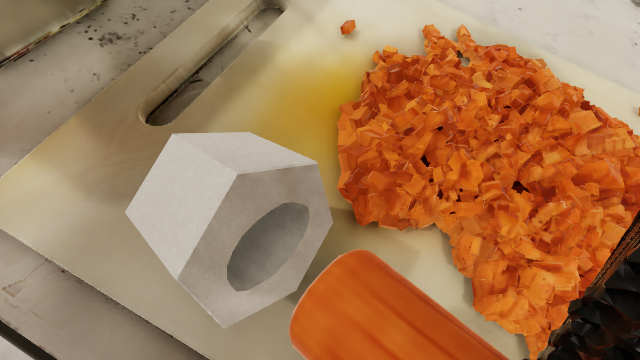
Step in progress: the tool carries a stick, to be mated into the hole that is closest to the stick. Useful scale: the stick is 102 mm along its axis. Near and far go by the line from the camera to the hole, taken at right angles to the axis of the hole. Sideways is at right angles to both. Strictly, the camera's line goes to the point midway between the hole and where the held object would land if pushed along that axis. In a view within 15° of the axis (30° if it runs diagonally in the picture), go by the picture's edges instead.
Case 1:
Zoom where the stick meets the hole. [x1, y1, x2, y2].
[180, 50, 490, 360]
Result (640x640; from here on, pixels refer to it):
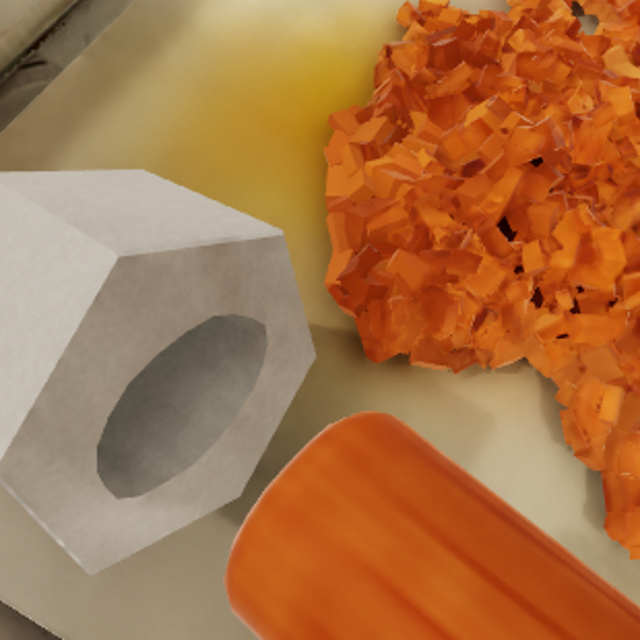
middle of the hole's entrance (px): (190, 400)
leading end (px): (292, 486)
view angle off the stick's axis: 70 degrees
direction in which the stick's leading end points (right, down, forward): [-0.73, -0.44, 0.52]
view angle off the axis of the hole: 51 degrees
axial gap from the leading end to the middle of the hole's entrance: 20 mm
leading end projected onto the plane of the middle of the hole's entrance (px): (186, 402)
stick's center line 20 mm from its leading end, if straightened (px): (440, 603)
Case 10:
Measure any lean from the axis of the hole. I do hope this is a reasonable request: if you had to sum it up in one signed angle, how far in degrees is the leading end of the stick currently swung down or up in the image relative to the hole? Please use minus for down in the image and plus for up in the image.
+2°
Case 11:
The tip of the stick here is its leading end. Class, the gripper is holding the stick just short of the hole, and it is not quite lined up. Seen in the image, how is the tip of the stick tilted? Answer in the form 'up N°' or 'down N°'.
up 2°
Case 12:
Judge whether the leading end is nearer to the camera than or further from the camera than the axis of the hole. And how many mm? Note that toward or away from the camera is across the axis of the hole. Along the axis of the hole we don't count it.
nearer, 1 mm
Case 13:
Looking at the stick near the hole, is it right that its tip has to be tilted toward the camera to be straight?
No
